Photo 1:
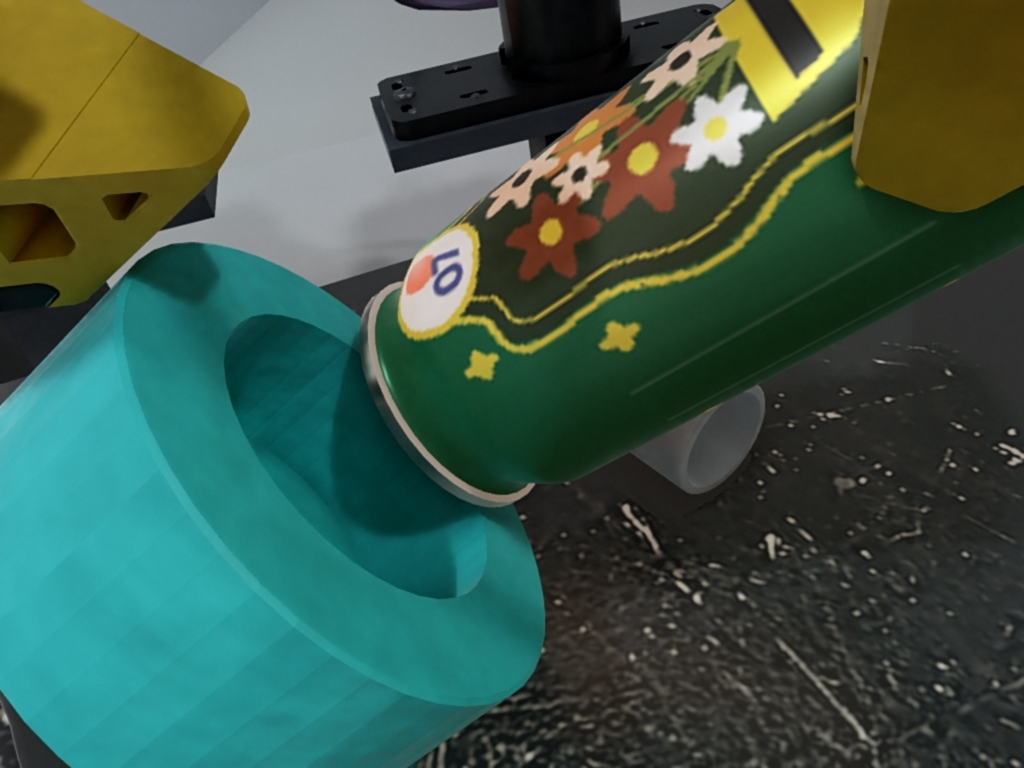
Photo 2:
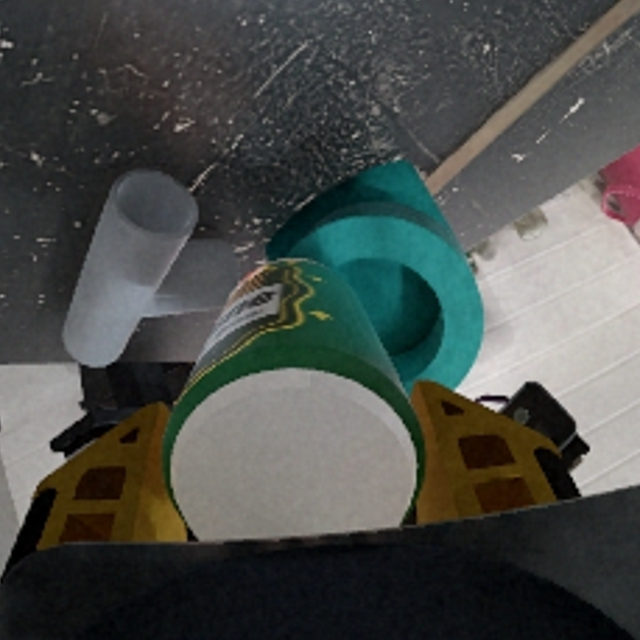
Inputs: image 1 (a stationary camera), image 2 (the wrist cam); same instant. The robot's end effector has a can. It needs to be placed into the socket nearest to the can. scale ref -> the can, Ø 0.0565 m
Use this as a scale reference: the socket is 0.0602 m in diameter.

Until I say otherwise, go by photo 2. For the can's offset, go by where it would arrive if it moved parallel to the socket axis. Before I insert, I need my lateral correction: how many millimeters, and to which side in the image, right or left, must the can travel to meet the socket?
32.2 mm, right

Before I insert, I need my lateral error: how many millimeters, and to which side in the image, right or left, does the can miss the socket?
32.2 mm, left

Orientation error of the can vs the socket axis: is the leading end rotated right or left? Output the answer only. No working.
left

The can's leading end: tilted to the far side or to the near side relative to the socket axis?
far side
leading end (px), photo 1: (453, 393)
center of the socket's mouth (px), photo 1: (369, 447)
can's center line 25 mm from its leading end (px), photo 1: (543, 334)
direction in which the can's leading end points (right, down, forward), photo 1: [-0.75, 0.47, 0.46]
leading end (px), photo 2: (293, 320)
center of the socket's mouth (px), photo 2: (373, 326)
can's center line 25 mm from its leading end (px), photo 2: (293, 339)
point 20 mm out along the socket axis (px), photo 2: (369, 346)
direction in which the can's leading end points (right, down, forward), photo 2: [-0.01, -0.36, 0.93]
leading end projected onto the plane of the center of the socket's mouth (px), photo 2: (297, 314)
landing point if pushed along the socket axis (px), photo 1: (429, 413)
